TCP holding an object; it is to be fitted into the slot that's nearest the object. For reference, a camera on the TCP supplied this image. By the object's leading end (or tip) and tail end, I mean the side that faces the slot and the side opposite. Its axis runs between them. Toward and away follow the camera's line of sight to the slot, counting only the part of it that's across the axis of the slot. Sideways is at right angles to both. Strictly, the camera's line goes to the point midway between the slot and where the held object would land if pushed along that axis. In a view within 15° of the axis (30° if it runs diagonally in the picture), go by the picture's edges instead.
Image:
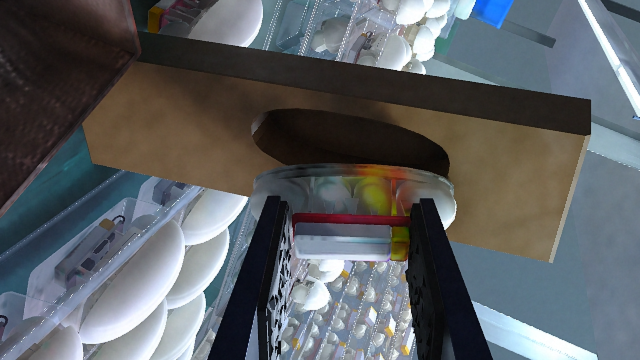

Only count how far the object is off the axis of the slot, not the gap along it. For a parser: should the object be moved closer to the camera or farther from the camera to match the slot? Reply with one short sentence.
It should be moved closer to the camera.

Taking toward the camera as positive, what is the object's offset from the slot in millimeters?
-5.9 mm

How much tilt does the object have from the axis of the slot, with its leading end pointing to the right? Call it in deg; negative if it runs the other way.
-17

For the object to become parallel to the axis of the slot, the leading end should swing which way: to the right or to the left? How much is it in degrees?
right, 17 degrees

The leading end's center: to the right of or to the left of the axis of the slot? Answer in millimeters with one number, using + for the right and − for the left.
+7.2

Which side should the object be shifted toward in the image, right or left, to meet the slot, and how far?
Left, 7.2 mm

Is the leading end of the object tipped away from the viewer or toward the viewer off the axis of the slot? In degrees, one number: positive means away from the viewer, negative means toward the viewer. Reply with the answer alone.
-4

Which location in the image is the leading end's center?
(352, 188)

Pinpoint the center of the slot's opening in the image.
(346, 148)

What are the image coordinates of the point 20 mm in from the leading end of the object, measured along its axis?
(351, 241)

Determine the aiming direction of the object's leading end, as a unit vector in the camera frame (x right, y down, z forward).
[0.06, -0.72, 0.69]

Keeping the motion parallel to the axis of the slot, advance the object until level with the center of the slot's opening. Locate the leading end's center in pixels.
(360, 173)
